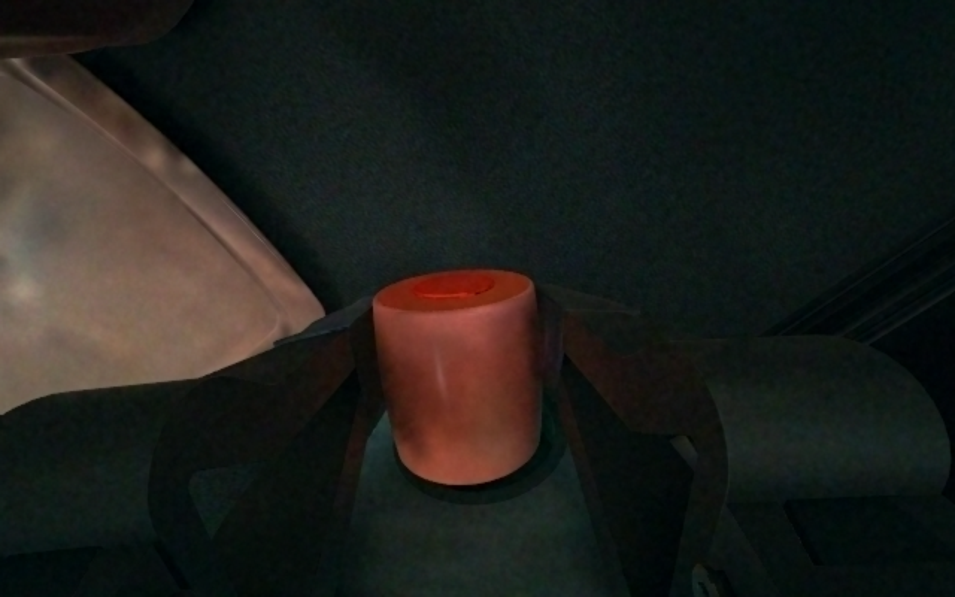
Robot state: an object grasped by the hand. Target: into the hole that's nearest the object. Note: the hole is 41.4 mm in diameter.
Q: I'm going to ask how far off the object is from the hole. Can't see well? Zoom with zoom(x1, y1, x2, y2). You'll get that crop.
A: zoom(180, 67, 710, 597)
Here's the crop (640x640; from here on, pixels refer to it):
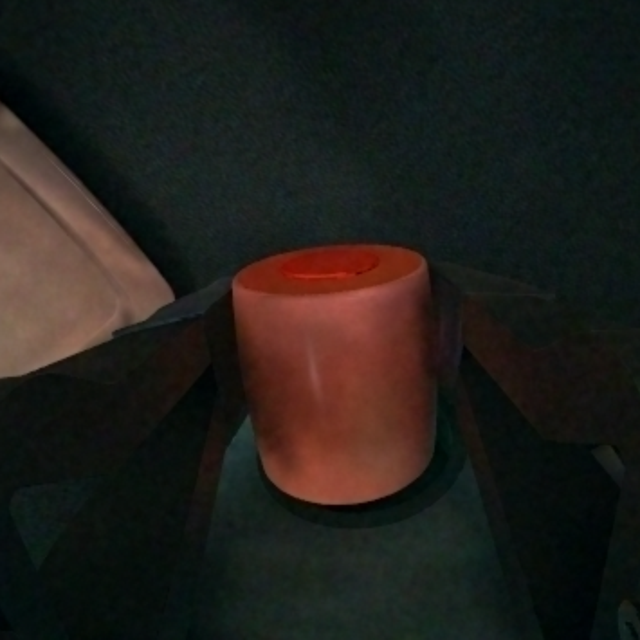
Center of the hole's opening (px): (361, 436)
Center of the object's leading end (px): (348, 446)
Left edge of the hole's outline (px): (272, 449)
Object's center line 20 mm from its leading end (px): (339, 360)
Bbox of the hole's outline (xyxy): [272, 380, 452, 512]
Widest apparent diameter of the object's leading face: 174 px
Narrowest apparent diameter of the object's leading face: 103 px
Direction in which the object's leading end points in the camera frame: [0.08, 0.96, 0.28]
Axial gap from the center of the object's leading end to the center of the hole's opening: 6 mm
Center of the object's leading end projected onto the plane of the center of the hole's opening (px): (351, 467)
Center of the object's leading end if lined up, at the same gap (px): (359, 417)
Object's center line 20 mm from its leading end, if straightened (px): (338, 370)
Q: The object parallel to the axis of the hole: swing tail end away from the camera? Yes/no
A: No
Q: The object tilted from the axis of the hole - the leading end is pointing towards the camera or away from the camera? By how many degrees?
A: 10.3 deg towards
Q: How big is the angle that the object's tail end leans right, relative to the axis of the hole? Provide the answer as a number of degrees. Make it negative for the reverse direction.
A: 1.3
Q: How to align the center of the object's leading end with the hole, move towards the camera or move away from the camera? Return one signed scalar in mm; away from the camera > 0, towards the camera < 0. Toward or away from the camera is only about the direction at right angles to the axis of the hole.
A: 9
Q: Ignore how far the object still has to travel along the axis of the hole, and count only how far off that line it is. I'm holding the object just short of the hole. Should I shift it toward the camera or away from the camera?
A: I should shift it away from the camera.
